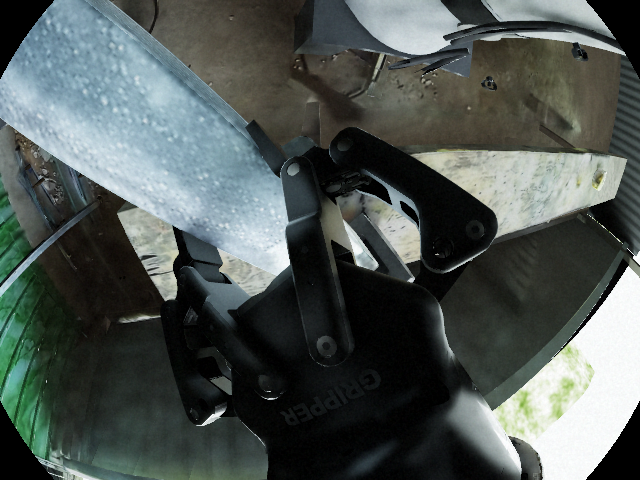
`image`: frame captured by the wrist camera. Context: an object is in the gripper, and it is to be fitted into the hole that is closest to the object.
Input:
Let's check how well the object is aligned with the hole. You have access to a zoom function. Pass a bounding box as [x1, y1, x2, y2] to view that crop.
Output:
[160, 90, 490, 420]
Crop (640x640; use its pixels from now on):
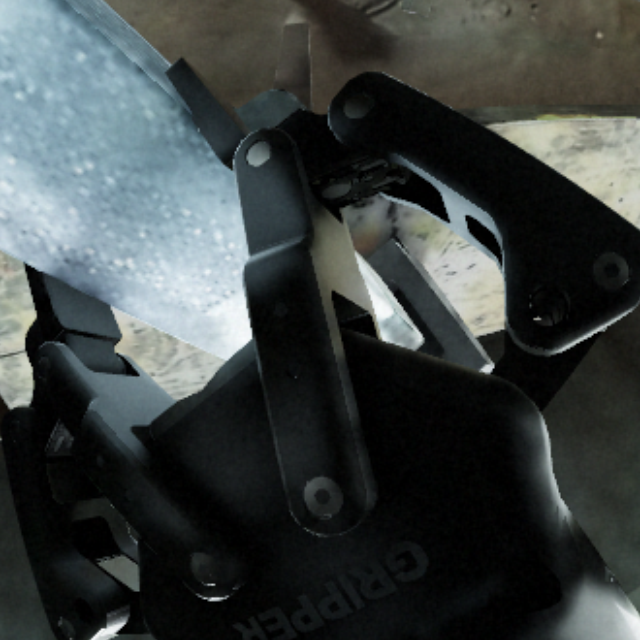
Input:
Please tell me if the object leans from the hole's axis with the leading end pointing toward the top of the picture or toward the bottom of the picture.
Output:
Down
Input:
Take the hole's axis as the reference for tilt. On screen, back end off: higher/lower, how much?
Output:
Higher, 8°
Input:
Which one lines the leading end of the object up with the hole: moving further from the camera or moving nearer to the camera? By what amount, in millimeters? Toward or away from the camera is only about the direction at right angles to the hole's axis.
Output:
0.9 mm nearer
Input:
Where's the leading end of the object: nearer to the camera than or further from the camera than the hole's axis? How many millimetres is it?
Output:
0.9 mm further
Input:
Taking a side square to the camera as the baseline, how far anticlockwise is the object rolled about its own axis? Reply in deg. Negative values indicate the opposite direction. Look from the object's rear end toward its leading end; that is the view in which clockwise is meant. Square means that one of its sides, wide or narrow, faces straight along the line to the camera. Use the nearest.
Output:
-19
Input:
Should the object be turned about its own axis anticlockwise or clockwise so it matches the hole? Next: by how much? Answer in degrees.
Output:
1 degree clockwise
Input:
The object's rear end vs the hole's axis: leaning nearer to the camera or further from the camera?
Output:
Further
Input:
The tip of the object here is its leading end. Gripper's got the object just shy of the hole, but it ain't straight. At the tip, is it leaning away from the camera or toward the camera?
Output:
Toward
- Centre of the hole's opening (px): (378, 345)
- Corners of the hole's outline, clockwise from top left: (317, 339), (392, 278), (446, 352), (363, 415)
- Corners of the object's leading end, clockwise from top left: (295, 332), (374, 269), (426, 341), (336, 408)
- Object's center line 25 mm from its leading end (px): (332, 319)
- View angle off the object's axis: 32 degrees
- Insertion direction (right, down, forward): [0.51, 0.25, 0.83]
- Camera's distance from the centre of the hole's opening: 25.9 cm
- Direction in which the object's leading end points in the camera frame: [0.50, 0.39, 0.77]
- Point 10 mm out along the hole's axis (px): (371, 343)
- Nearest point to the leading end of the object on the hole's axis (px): (357, 338)
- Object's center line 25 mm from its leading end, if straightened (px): (332, 327)
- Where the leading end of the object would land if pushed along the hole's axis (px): (377, 345)
